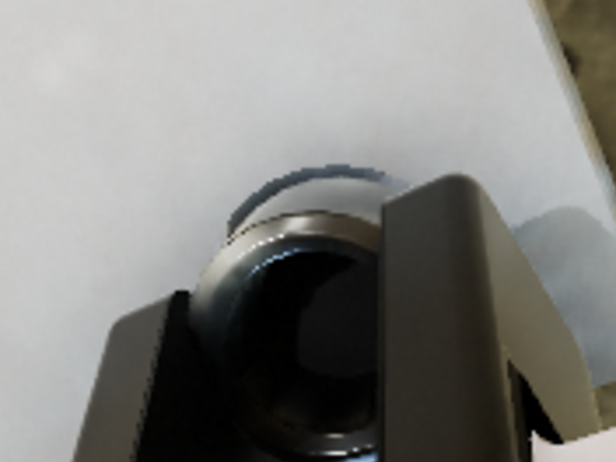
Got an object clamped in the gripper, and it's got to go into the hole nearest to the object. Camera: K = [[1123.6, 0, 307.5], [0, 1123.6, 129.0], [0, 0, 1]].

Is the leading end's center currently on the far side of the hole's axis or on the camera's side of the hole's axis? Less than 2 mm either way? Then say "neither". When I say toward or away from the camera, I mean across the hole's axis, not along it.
Camera's side
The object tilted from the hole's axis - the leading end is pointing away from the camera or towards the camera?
Away
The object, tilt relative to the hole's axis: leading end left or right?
Right
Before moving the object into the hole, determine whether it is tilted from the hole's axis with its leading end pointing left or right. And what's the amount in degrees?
Right, 6.1°
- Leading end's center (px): [343, 292]
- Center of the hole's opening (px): [341, 285]
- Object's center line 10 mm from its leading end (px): [318, 336]
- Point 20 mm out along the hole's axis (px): [313, 412]
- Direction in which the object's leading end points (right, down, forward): [0.21, -0.18, 0.96]
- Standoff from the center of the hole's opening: 9.1 mm
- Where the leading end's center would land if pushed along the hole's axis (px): [353, 243]
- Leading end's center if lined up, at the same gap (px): [330, 337]
